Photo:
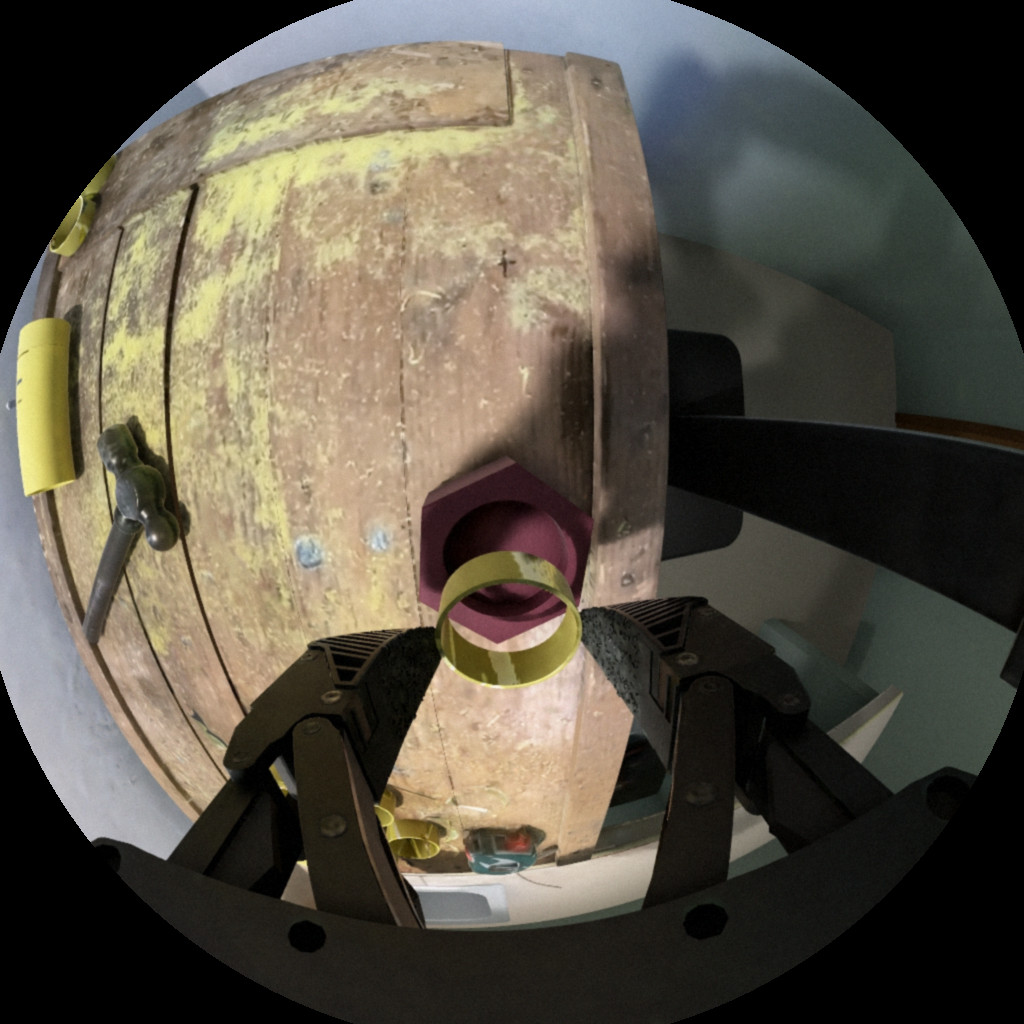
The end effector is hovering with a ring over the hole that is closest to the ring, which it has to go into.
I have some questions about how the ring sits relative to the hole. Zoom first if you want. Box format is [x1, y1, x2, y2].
[350, 400, 660, 710]
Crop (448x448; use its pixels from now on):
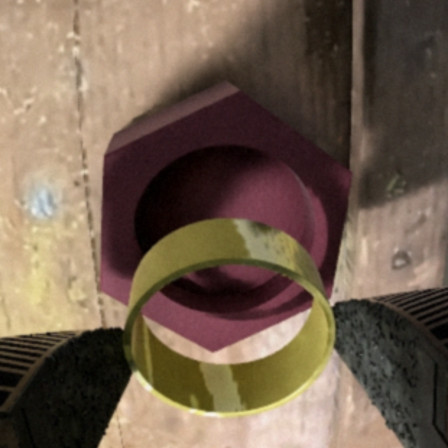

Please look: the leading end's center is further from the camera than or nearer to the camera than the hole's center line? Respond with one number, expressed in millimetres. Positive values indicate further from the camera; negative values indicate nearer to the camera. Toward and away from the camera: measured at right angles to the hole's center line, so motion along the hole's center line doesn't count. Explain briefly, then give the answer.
Leading end at (226, 299), hole at (225, 234)
Gap along the axis ≈ 23.5 mm
Pushed straight in, it lands at (217, 263)
Its miss has a component of 26.1 px further from the camera
Scale that way ≈ 2.94 px/mm
Offset = 26.1 / 2.94 = 8.9 mm
Answer: 8.9

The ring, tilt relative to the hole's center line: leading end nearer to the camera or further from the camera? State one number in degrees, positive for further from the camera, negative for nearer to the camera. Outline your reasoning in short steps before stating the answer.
If it were straight, the ring would be seen about 29° from end-on
It's seen about 36° from end-on
Its rear end leans 36 - 29 = 7° further from the camera, so its leading end points nearer to the camera
Answer: -7

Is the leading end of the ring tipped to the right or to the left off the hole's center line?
right

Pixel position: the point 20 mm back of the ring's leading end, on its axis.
(231, 347)

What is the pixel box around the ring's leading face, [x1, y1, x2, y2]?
[131, 216, 320, 366]

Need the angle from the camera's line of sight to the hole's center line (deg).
22°

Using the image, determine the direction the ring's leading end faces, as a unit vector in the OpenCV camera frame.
[-0.06, -0.37, 0.93]

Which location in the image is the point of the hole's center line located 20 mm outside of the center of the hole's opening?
(234, 260)

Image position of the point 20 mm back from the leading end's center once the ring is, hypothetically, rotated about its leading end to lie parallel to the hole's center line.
(237, 338)
